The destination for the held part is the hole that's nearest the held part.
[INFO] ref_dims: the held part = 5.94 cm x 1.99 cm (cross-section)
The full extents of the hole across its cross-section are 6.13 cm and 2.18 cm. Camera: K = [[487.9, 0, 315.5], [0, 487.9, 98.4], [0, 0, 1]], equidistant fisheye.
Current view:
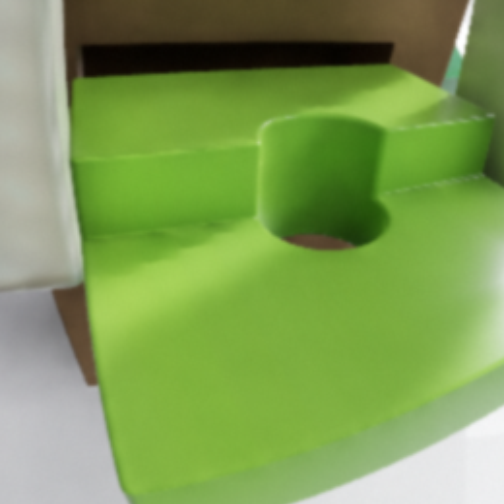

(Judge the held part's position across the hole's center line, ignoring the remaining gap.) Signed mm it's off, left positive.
2 mm

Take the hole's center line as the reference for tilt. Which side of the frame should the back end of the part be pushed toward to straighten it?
Left

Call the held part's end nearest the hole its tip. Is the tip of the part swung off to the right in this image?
No.

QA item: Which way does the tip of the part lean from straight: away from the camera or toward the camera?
The tip leans 10.5° away from the camera.
